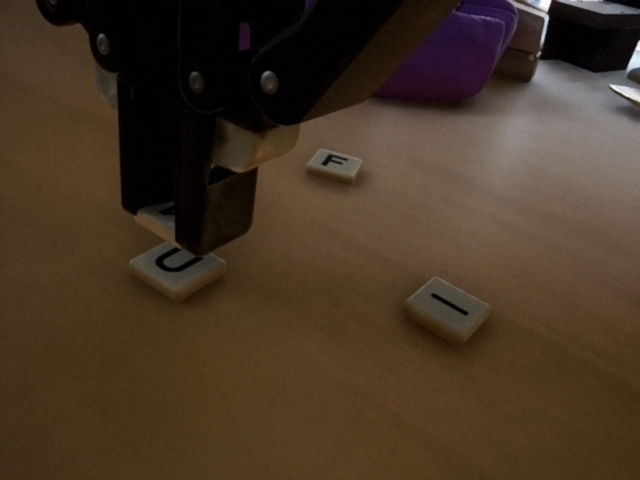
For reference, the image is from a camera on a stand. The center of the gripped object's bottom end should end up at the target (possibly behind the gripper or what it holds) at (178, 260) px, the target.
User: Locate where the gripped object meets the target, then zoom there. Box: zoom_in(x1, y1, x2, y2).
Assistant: zoom_in(100, 150, 280, 330)
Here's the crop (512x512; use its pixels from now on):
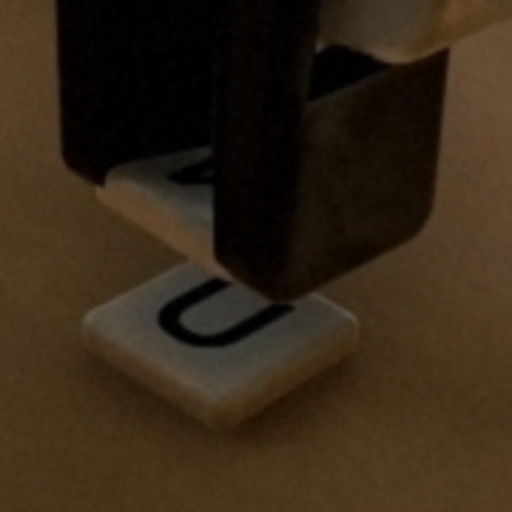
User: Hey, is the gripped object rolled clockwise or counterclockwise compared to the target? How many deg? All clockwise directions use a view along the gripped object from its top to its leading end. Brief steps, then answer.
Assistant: Across its leading end, its midline runs from [166, 182] to [305, 268]
Matched to the target, that would run from [163, 183] to [308, 267]
So it's rolled about 2° clockwise
=> 2 degrees clockwise
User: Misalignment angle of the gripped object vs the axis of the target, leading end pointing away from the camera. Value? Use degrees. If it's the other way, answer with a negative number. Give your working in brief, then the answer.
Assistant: If it were straight, the gripped object would be seen about 57° from end-on
It's seen about 65° from end-on
Its top leans 65 - 57 = 8° farther from the camera, so its leading end points closer to the camera
=> -8
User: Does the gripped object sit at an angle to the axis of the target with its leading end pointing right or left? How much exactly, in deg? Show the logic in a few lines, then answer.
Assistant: Leading end at [234, 224]
10 mm back along its center line: [253, 127]
If it were straight, that would be at [236, 131]
The difference has a component of 17.0 px right
At about 11.28 px/mm, that's 17.0 / 11.28 = 1.5 mm
Its top leans asin(1.5 / 10) = 9° that way, so its leading end points left
=> 9 degrees left
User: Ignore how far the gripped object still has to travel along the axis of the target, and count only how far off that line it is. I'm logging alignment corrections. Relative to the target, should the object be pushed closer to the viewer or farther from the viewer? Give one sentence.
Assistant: It should be pushed closer to the viewer.
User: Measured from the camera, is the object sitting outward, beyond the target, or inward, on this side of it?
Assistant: Outward
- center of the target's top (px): [223, 314]
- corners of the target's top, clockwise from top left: [75, 312], [225, 237], [366, 316], [222, 404]
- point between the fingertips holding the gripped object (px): [246, 205]
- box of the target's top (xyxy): [75, 237, 366, 404]
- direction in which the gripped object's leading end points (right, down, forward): [-0.27, 0.88, 0.39]
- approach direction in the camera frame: [-0.15, 0.83, 0.54]
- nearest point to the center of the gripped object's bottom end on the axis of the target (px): [225, 244]
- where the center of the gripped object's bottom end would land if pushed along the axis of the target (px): [232, 293]
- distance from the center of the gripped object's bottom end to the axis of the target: 3.6 mm
